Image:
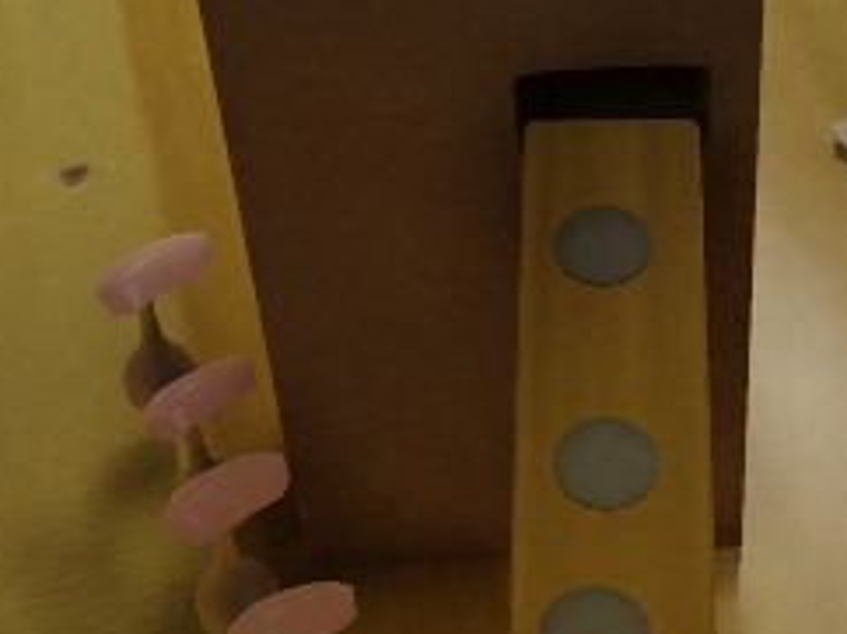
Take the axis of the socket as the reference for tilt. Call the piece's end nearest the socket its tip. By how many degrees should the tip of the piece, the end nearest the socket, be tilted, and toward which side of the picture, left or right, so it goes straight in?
4° to the left
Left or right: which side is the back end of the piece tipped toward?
Left
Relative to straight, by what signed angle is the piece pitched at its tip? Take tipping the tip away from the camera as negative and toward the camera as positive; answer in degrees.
+10°
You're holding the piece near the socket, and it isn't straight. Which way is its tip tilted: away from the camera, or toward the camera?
toward
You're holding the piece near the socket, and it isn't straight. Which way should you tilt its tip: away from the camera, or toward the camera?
away
